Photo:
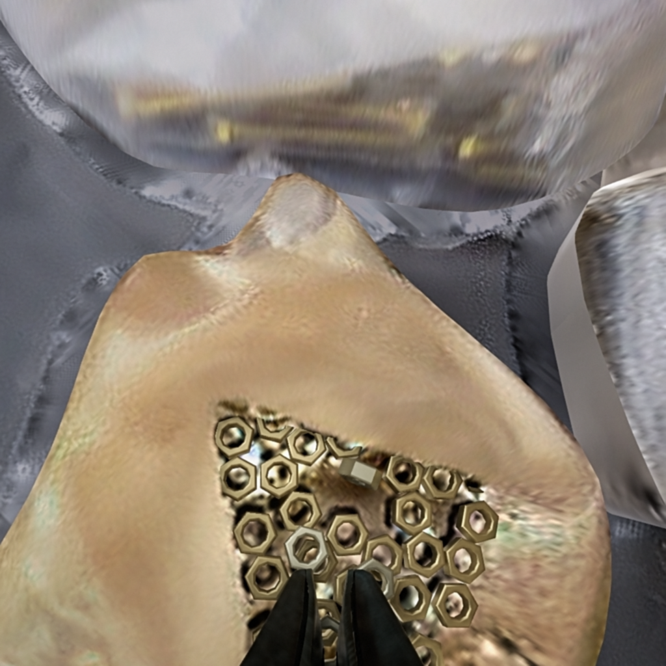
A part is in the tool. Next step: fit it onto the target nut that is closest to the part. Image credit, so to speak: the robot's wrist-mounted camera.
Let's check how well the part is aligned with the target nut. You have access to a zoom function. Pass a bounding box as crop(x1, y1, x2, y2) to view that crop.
crop(270, 546, 390, 666)
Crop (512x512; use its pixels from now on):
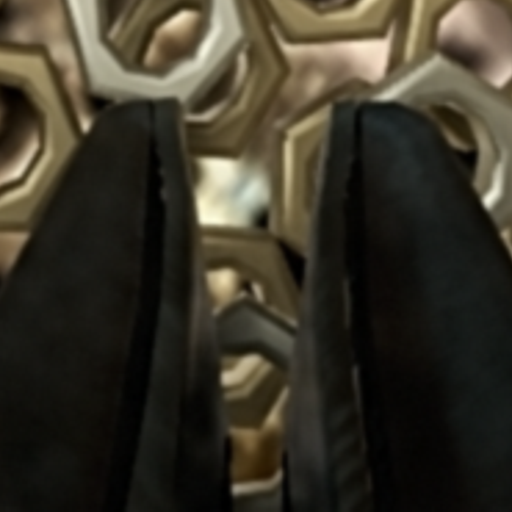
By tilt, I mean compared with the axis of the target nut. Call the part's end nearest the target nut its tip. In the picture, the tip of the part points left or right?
right
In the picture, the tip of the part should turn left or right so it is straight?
left
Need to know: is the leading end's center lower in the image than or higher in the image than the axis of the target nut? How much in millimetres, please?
Lower, 1.8 mm
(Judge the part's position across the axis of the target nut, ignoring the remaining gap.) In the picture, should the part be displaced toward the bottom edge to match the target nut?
No
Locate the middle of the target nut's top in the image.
(220, 329)
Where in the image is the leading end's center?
(246, 415)
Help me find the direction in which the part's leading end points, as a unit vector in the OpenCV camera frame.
[0.00, 0.43, 0.91]
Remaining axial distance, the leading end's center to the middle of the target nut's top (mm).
Unclear when looking along the axis: probably 8 to 21 mm. A side view would help.
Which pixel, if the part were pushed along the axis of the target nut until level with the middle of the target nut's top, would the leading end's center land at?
(217, 373)
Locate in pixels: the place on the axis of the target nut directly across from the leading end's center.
(249, 367)
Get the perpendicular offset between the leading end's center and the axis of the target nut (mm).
1.8 mm
